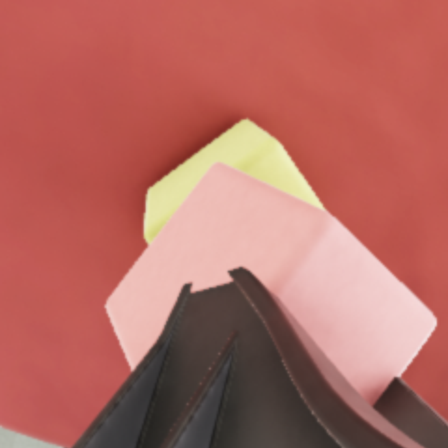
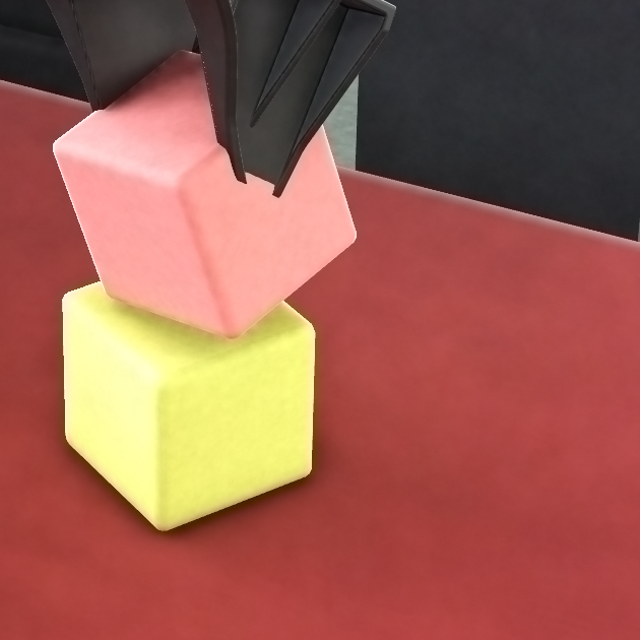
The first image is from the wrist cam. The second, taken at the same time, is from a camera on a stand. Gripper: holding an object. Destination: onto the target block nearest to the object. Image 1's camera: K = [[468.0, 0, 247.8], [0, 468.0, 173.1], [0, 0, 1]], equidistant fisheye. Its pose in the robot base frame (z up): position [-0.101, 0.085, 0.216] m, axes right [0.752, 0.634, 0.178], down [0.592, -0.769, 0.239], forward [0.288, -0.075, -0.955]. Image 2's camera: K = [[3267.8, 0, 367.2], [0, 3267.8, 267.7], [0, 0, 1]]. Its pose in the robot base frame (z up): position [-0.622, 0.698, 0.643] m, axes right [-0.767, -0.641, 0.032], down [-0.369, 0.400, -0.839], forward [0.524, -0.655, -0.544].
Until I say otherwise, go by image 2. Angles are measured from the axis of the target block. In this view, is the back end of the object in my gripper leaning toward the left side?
Yes
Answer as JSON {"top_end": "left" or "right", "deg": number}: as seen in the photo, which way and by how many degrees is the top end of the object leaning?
{"top_end": "left", "deg": 16.4}
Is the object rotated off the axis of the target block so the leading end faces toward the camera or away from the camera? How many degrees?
0.0°
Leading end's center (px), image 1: (223, 278)
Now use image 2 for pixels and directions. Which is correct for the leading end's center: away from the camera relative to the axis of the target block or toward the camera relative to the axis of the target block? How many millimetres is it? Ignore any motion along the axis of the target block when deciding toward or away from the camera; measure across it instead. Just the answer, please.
Away, 4 mm
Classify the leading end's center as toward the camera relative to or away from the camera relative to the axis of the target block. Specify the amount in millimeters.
Away, 4 mm
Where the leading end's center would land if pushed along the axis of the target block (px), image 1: (218, 263)
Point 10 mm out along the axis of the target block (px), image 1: (262, 260)
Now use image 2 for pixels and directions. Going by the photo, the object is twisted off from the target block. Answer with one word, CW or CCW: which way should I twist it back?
CW
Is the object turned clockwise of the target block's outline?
No.
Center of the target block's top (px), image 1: (256, 249)
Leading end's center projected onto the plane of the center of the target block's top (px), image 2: (232, 302)
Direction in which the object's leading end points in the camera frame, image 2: [0.25, 0.81, 0.54]
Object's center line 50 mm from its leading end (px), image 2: (188, 140)
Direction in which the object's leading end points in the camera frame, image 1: [-0.45, -0.21, 0.87]
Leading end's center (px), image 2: (232, 270)
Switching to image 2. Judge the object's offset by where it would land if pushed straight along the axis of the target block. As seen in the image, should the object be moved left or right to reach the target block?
Left
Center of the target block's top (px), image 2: (187, 308)
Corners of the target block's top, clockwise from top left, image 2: (61, 291), (213, 240), (315, 325), (160, 381)
